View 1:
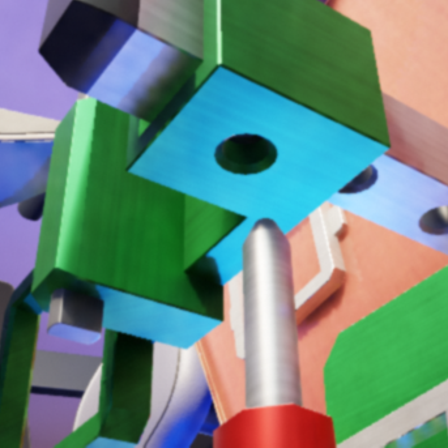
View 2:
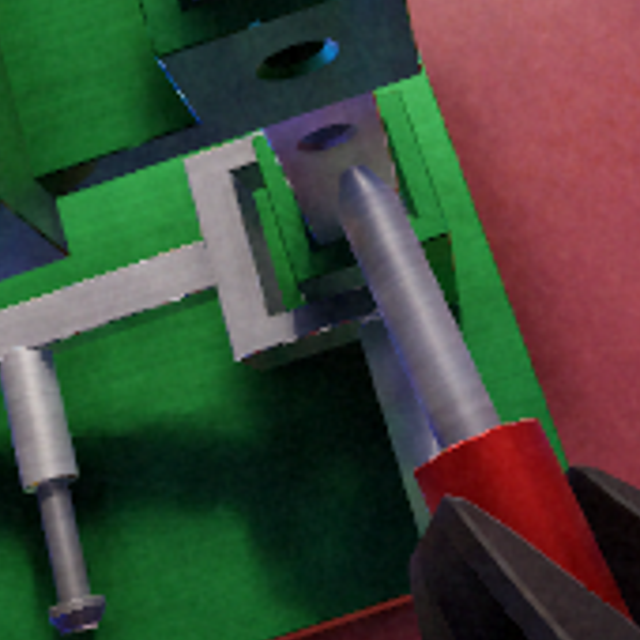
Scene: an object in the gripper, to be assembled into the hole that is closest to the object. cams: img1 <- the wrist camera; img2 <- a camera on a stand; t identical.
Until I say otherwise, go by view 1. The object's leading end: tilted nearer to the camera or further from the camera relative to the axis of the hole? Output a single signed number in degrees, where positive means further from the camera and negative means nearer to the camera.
7

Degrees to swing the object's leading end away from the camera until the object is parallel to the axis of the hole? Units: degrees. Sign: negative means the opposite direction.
-7

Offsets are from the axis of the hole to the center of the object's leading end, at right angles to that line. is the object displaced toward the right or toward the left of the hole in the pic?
toward the right

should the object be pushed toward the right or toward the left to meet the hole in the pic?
toward the left

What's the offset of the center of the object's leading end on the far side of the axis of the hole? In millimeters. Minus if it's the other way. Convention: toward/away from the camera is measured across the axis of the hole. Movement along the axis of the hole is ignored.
-0.6

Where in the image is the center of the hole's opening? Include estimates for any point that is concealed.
(245, 153)

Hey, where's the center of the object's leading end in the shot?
(265, 223)

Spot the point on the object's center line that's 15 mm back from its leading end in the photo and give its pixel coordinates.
(270, 321)

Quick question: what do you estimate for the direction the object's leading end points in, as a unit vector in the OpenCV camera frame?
[-0.06, -0.73, 0.68]

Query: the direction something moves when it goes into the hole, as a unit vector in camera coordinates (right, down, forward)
[-0.07, -0.80, 0.59]

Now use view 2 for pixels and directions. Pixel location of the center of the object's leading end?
(351, 170)

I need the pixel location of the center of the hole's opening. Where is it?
(296, 59)

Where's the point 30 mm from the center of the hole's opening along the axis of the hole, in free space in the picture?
(391, 347)

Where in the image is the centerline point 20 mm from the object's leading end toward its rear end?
(435, 357)

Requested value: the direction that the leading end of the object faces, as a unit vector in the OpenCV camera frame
[-0.37, -0.83, 0.43]

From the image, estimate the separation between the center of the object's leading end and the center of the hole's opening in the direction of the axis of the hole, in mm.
12.3

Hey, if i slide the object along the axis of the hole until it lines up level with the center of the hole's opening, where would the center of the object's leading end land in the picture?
(314, 57)

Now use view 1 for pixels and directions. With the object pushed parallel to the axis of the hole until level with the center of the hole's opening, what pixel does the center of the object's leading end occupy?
(261, 150)
